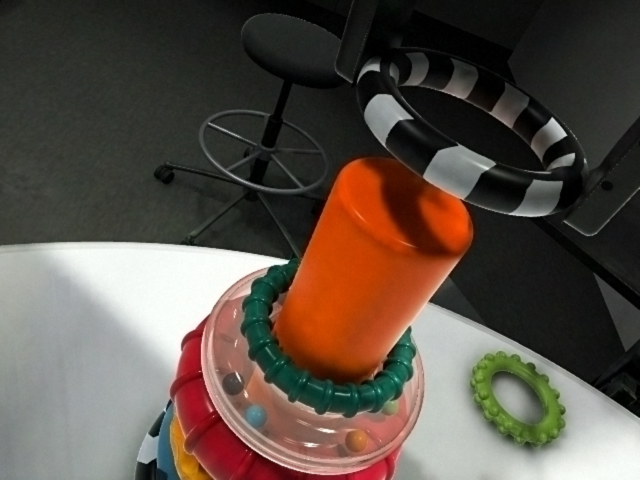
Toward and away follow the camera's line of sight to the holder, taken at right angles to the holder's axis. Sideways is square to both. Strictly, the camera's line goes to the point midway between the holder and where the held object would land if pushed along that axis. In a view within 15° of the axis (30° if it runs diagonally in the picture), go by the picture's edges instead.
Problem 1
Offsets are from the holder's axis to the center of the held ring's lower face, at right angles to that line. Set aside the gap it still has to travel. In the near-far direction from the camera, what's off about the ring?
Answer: It's too far from the camera.
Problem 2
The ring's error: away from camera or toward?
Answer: Away from the camera.
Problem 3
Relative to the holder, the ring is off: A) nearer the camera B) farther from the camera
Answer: B
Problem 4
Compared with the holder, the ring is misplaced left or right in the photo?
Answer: Right
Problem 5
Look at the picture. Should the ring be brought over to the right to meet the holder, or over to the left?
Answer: left
